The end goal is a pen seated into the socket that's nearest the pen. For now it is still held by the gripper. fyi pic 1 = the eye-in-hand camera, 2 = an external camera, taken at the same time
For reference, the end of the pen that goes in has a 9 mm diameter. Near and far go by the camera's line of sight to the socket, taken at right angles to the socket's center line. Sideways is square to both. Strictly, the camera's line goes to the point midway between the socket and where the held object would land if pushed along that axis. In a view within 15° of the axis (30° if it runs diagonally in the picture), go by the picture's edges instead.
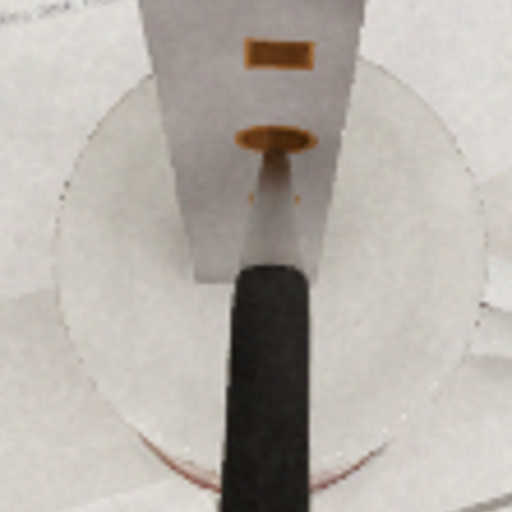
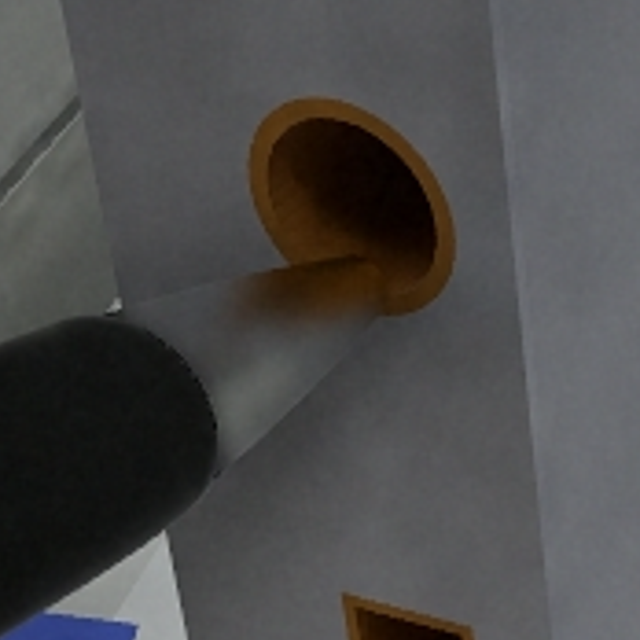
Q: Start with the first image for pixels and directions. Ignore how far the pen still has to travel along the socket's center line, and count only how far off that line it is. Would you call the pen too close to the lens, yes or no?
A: No
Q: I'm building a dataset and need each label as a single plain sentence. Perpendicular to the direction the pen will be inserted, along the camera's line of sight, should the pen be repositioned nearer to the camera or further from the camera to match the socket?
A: It should be repositioned nearer to the camera.
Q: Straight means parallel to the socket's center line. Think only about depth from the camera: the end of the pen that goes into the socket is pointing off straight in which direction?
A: Away from the camera
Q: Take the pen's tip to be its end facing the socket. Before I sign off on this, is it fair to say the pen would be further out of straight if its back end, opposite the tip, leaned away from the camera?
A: No
